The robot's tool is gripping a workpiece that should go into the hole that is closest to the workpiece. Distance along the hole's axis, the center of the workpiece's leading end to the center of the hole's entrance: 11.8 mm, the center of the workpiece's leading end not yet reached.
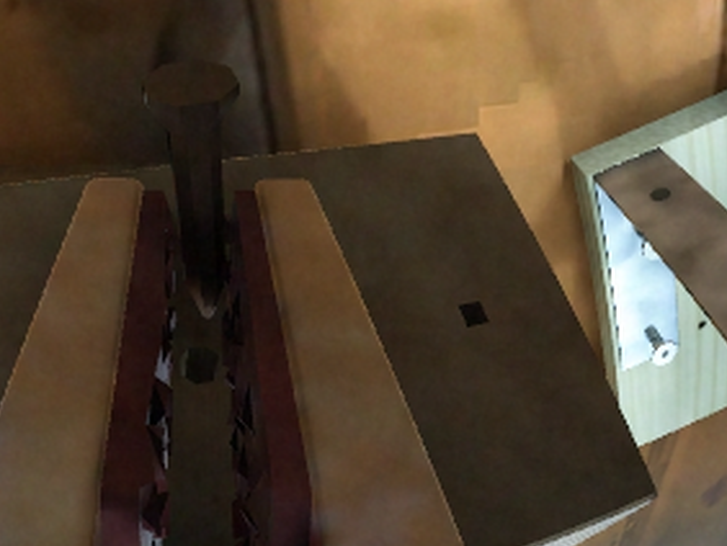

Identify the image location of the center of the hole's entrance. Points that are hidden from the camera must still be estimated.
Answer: [200, 364]
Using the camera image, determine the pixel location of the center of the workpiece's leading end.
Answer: [207, 315]
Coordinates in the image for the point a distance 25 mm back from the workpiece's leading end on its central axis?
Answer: [191, 109]
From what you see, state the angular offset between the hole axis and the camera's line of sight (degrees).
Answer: 27°
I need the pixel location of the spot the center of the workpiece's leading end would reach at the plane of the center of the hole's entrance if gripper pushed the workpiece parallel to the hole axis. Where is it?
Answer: [200, 365]
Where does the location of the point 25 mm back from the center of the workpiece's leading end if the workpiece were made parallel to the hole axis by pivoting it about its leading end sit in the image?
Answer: [230, 154]
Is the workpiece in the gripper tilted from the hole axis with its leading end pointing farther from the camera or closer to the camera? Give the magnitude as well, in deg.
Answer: closer, 13°
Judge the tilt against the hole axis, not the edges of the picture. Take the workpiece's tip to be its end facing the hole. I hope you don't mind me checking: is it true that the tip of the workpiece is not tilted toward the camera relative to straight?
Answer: No
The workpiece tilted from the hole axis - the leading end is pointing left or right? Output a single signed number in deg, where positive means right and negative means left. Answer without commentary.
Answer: 9
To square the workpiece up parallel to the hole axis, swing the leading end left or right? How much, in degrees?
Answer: left, 9°
